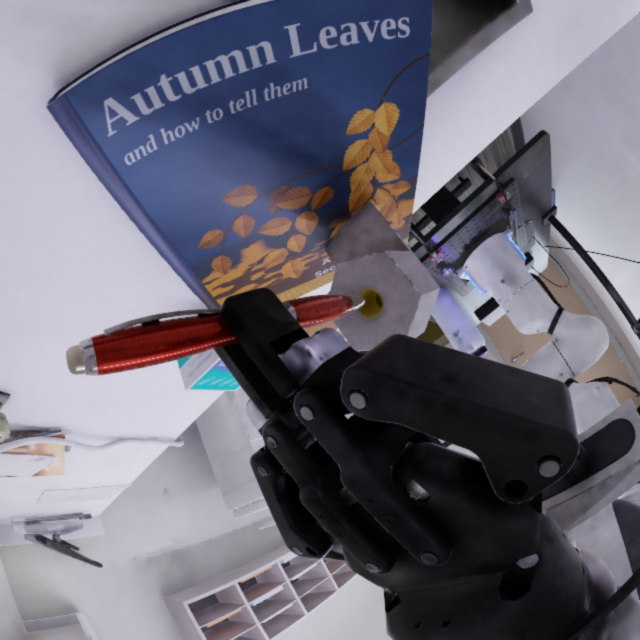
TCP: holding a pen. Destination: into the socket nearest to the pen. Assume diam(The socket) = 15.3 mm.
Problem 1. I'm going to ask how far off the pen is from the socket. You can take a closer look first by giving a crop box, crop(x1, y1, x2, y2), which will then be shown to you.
crop(280, 250, 400, 370)
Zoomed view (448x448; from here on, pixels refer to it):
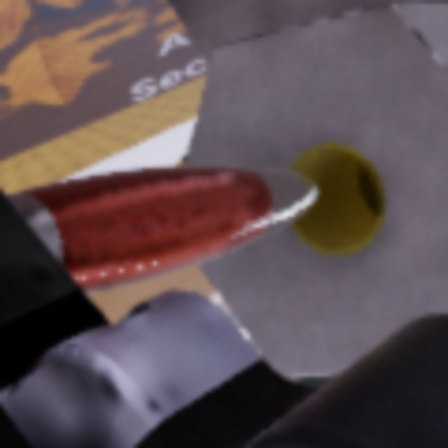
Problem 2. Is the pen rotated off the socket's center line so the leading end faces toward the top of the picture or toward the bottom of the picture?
down
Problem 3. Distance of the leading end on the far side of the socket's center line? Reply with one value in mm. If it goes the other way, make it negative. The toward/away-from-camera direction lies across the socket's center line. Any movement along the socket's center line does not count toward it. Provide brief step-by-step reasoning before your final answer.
Leading end at (308, 191), socket at (333, 199)
Gap along the axis ≈ 12.4 mm
Pushed straight in, it lands at (345, 180)
Its miss has a component of 17.1 px to the near side
Scale that way ≈ 5.97 px/mm
Offset = 17.1 / 5.97 = 2.9 mm
So: -2.9
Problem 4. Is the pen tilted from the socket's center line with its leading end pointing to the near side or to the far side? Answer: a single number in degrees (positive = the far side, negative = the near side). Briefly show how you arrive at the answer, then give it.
If it were straight, the pen would be seen about 28° from end-on
It's seen about 35° from end-on
Its tail end leans 35 - 28 = 7° to the far side, so its leading end points to the near side
So: -7
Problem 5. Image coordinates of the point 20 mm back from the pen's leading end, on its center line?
(219, 208)
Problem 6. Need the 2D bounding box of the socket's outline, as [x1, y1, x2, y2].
[288, 149, 380, 250]
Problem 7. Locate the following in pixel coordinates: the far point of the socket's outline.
(291, 212)
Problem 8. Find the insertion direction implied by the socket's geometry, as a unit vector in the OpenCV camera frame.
[0.56, -0.18, 0.80]
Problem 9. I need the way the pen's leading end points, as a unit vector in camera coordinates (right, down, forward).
[0.67, -0.15, 0.73]
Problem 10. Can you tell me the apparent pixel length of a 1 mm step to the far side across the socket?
5.9
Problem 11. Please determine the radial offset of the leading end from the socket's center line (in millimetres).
3.6
